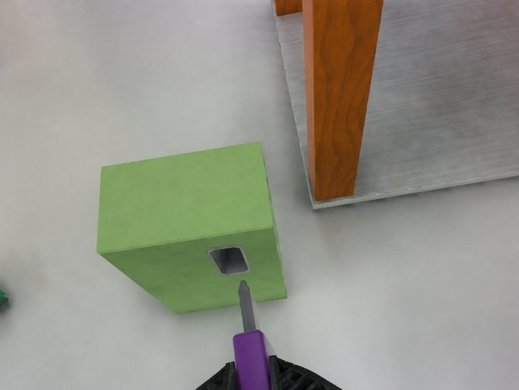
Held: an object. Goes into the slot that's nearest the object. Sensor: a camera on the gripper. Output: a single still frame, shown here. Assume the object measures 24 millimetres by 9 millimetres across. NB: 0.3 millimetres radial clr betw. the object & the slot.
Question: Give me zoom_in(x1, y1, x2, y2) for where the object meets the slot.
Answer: zoom_in(100, 170, 320, 390)
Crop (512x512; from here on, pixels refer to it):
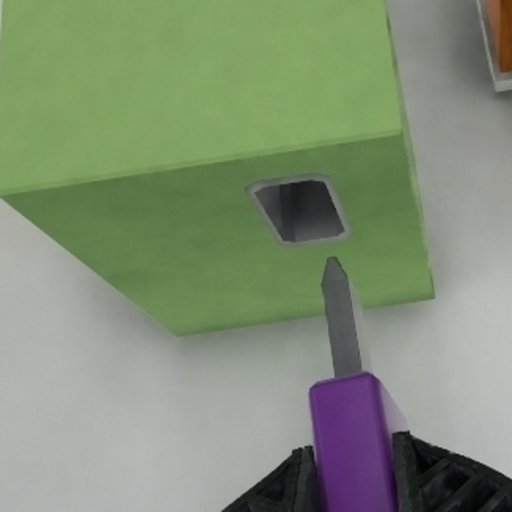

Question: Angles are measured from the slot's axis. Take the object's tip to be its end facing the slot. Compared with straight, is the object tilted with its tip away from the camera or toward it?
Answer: It's tilted with its tip away from the camera.

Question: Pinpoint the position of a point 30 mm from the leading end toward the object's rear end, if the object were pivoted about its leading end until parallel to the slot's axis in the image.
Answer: (362, 502)

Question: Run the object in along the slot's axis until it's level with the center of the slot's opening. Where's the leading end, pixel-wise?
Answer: (330, 204)

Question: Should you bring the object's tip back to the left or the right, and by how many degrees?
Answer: The right, 3°

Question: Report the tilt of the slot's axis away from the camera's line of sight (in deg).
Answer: 70 deg

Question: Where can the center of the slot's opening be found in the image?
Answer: (302, 213)

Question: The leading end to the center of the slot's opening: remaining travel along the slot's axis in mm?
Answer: 9 mm

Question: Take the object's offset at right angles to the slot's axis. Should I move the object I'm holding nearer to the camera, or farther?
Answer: I should move it farther.

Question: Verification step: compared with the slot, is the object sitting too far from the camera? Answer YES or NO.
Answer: NO

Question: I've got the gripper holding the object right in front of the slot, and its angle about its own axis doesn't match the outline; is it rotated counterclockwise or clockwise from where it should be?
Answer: It's rotated 3° counterclockwise from where it should be.

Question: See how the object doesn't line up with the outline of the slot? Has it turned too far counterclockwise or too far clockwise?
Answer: counterclockwise

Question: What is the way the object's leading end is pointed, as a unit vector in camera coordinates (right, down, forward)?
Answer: [-0.17, -0.82, 0.54]

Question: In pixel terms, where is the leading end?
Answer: (337, 265)

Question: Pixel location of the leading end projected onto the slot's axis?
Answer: (308, 274)
